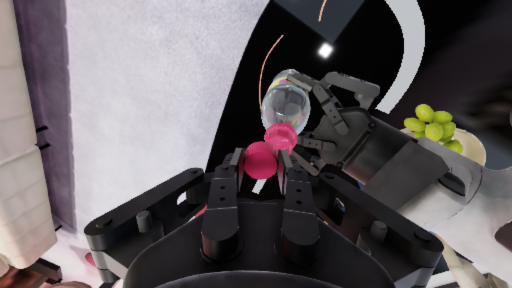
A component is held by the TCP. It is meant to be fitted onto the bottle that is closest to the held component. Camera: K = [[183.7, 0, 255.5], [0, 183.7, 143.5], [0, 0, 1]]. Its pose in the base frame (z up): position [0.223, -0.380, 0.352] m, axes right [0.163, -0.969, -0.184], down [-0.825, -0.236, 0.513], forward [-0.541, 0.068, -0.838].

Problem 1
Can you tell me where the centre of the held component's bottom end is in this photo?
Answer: (261, 156)
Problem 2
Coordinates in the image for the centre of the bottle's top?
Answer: (279, 147)
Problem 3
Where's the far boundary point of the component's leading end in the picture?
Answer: (258, 170)
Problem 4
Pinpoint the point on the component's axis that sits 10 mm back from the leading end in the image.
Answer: (260, 162)
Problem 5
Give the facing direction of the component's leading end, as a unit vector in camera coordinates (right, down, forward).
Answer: [0.04, -0.43, 0.90]
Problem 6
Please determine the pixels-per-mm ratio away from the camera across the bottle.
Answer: 0.9
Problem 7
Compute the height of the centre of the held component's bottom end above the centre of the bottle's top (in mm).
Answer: 6.6
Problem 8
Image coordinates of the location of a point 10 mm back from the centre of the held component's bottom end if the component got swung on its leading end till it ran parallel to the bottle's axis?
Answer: (259, 163)
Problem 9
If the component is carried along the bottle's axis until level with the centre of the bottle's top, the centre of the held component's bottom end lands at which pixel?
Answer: (262, 152)
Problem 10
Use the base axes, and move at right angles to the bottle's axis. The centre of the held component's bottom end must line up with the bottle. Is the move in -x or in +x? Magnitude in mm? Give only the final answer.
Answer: 10.1 mm +x
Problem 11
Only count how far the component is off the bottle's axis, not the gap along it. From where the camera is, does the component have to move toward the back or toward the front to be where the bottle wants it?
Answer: front
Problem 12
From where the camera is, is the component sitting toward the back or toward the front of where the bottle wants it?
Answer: back
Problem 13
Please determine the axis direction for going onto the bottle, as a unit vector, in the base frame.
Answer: [0.00, 0.00, -1.00]
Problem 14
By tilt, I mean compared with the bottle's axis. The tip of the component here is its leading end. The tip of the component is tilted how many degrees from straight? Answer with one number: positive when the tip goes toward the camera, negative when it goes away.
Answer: -7°
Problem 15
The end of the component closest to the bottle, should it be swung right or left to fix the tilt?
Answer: It should be swung right.
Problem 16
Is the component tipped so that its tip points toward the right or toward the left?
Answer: Its tip points toward the left.
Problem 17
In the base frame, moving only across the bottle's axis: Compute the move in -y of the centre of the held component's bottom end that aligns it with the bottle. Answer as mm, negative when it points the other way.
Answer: +13.8
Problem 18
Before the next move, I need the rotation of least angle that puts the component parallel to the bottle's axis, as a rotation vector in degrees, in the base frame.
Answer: [-7, -7, 0]
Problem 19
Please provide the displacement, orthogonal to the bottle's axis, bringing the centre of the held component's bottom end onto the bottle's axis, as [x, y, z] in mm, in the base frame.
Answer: [10.1, -13.8, 0.0]
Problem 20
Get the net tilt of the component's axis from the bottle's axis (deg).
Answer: 10
